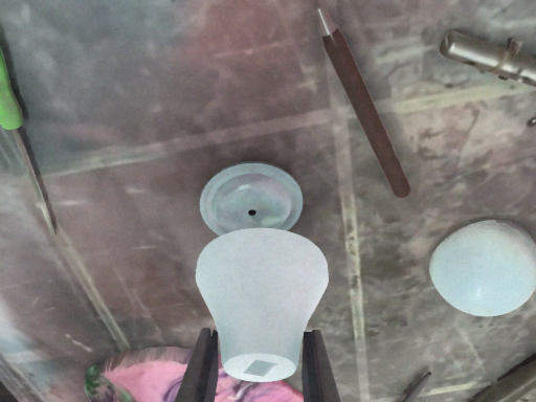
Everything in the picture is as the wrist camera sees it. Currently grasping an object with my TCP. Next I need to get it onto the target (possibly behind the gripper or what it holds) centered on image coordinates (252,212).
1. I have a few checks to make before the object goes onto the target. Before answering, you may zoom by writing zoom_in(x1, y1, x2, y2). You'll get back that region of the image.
zoom_in(80, 92, 390, 402)
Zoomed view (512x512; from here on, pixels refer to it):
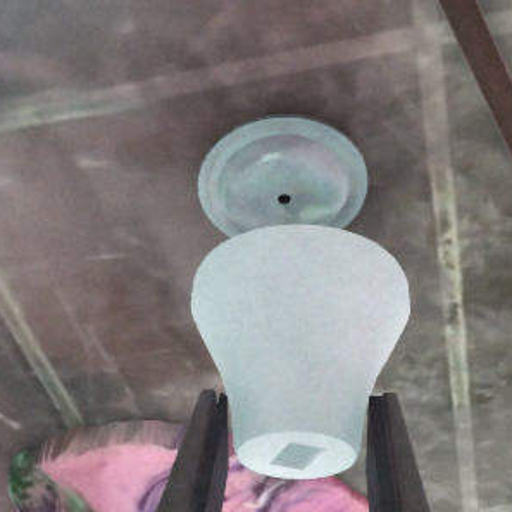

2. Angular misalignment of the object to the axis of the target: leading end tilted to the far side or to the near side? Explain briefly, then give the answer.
Leading end at [300, 287]
30 mm back along its center line: [298, 389]
If it were straight, that would be at [308, 376]
The difference has a component of 14.3 px to the far side
At about 2.56 px/mm, that's 14.3 / 2.56 = 5.6 mm
Its back end leans asin(5.6 / 30) = 11° that way, so its leading end points to the near side
Answer: near side

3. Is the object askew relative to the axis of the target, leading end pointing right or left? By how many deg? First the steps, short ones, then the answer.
Leading end at [300, 287]
30 mm back along its center line: [298, 389]
If it were straight, that would be at [308, 376]
The difference has a component of 10.8 px left
At about 4.06 px/mm, that's 10.8 / 4.06 = 2.7 mm
Its back end leans asin(2.7 / 30) = 5° that way, so its leading end points right
Answer: right, 5°

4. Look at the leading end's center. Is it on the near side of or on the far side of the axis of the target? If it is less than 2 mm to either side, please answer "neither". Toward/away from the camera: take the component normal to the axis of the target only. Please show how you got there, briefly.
Leading end at [300, 287], target at [284, 199]
Gap along the axis ≈ 28.5 mm
Pushed straight on, it lands at [295, 218]
Its miss has a component of 19.7 px to the far side
Scale that way ≈ 2.57 px/mm
Offset = 19.7 / 2.57 = 7.7 mm
Answer: far side

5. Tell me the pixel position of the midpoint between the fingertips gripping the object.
[298, 432]

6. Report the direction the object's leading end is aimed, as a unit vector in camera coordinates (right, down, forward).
[0.01, -0.76, 0.65]

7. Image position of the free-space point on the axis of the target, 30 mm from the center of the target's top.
[289, 272]

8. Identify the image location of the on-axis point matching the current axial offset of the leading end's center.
[288, 268]

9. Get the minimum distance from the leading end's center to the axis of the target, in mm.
8.1 mm
